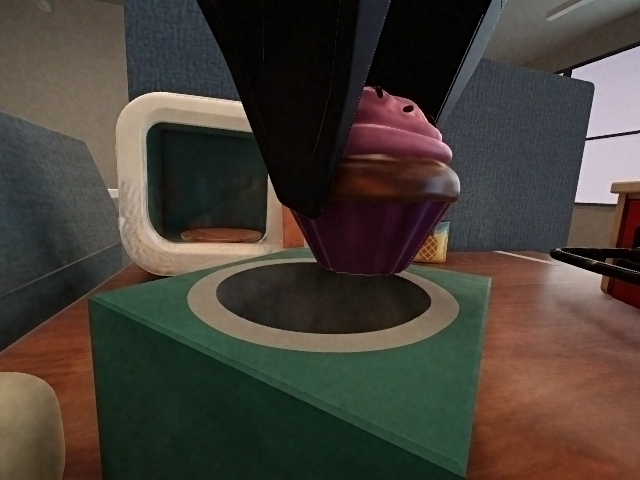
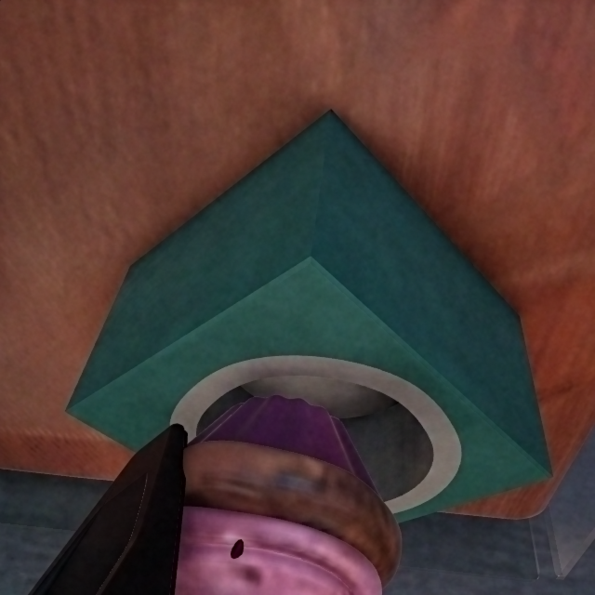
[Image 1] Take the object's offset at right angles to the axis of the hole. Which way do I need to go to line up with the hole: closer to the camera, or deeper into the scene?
Closer to the camera.
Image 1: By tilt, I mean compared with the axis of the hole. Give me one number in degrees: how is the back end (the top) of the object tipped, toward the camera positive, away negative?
-3°
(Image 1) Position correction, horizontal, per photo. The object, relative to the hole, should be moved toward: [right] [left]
Left
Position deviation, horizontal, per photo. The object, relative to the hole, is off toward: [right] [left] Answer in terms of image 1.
Right
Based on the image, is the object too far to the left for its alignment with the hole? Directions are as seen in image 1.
No
